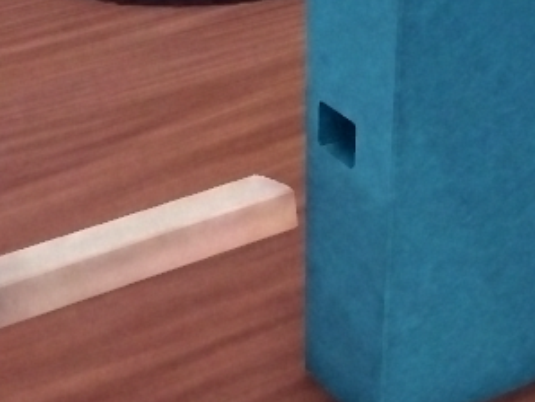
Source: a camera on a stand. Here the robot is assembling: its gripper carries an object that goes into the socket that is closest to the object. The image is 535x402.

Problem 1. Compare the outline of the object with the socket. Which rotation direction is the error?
Counterclockwise
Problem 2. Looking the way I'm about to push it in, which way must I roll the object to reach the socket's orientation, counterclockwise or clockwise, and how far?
Clockwise, 7°.
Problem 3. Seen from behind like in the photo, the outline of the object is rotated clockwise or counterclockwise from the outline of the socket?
counterclockwise
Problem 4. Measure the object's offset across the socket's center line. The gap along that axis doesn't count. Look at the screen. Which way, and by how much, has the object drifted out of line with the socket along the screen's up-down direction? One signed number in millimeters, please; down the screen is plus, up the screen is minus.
+6.0 mm
